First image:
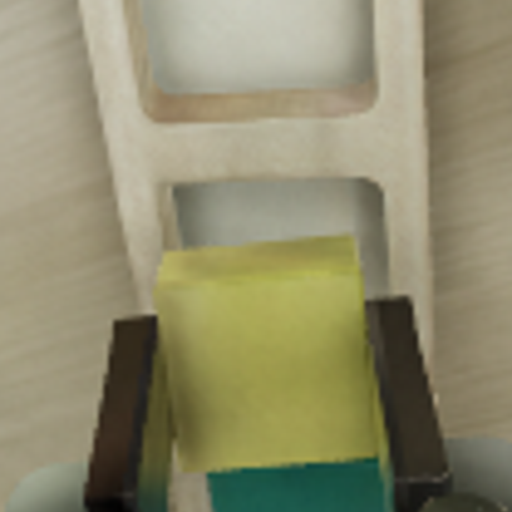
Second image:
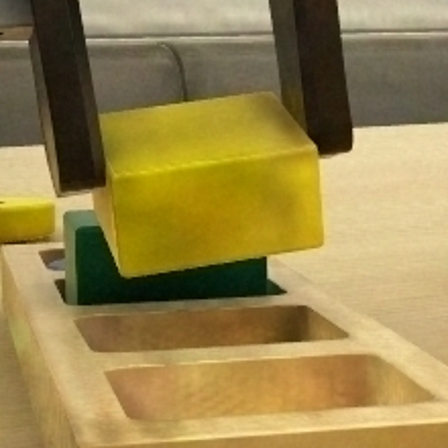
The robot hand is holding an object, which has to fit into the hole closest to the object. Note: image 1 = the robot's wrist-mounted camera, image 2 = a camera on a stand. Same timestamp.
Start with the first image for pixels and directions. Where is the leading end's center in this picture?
[268, 329]
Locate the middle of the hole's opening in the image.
[277, 274]
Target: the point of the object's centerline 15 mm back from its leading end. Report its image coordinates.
[267, 370]
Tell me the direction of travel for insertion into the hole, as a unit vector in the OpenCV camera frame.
[0.13, -0.50, 0.85]
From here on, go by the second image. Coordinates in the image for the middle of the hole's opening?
[206, 326]
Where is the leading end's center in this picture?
[205, 230]
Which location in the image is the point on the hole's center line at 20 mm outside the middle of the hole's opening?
[203, 201]
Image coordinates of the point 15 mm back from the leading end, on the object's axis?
[197, 140]
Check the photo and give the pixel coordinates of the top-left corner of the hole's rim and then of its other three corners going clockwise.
[71, 315], [305, 303], [355, 338], [91, 354]
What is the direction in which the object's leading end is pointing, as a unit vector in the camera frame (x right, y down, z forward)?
[0.07, 0.94, 0.33]
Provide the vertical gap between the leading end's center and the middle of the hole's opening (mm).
15 mm
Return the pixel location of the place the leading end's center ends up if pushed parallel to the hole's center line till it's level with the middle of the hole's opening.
[208, 326]
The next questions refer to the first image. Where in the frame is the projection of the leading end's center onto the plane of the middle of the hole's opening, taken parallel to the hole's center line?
[275, 275]
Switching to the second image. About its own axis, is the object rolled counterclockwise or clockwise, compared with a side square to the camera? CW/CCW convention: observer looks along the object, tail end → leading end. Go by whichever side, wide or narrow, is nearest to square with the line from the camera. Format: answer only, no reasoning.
Counterclockwise
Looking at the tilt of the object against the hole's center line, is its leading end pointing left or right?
Right
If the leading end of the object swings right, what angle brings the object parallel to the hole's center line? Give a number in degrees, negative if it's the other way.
-4
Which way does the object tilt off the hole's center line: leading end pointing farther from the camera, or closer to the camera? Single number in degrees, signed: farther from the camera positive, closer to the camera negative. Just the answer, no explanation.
14
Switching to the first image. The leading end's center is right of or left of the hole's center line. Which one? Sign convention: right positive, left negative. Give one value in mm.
0
